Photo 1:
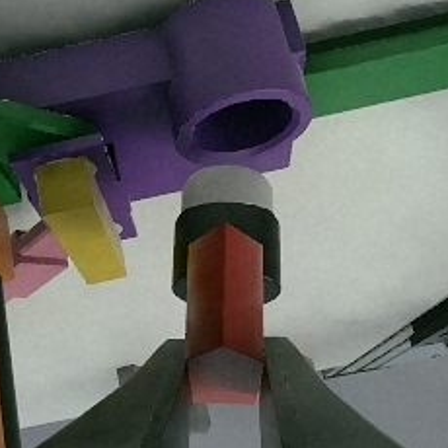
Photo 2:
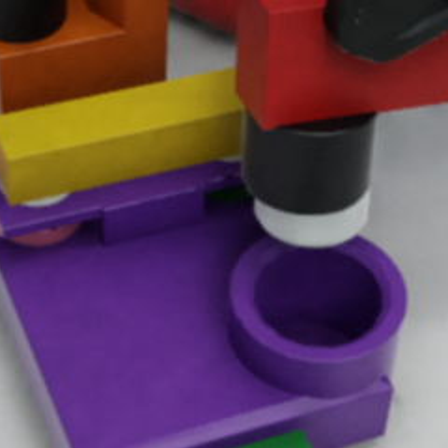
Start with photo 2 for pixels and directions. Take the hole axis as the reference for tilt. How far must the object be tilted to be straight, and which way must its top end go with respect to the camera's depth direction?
14 degrees, top end toward the camera

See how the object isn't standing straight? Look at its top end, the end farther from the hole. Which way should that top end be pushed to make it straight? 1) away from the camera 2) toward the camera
2

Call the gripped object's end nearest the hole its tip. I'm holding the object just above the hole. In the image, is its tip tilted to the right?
Yes

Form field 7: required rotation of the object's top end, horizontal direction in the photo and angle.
Right, 2°

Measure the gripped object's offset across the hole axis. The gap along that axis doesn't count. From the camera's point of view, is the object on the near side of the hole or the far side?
The far side.

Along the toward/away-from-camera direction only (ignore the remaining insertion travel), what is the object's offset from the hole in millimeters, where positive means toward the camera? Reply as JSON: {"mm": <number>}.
{"mm": -6.2}

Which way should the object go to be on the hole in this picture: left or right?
right
